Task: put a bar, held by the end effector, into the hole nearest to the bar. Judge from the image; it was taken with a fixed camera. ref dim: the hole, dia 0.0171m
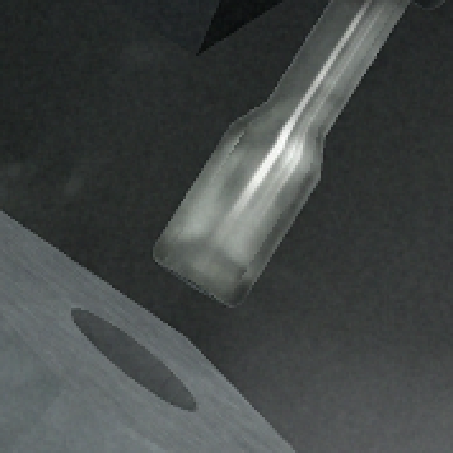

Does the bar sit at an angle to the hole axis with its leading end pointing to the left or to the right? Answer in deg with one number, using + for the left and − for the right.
-7
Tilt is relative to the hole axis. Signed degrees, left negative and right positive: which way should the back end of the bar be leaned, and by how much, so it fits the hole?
+7°
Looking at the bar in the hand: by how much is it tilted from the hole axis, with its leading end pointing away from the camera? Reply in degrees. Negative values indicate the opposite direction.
-12
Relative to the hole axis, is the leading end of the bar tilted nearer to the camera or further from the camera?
nearer
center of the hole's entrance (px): (134, 359)
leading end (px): (191, 285)
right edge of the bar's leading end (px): (236, 312)
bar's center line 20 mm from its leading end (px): (290, 128)
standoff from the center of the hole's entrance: 10.3 mm
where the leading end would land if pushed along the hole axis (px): (131, 358)
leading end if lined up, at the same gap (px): (194, 286)
